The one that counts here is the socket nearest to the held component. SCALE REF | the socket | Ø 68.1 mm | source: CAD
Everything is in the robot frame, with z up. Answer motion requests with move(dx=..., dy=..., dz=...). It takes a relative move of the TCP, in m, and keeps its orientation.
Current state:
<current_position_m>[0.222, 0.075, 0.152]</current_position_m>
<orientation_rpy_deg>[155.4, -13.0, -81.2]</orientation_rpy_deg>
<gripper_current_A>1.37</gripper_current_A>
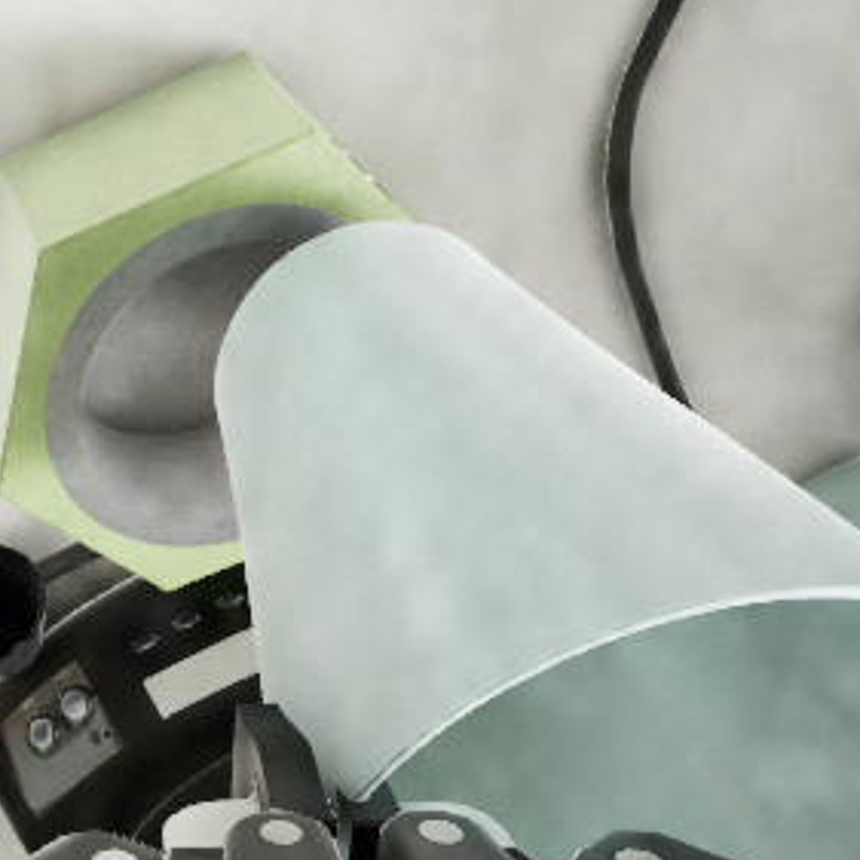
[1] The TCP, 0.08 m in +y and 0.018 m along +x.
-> move(dx=0.018, dy=0.080, dz=0.000)

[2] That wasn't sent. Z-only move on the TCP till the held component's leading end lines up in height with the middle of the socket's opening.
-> move(dx=0.000, dy=0.000, dz=-0.011)
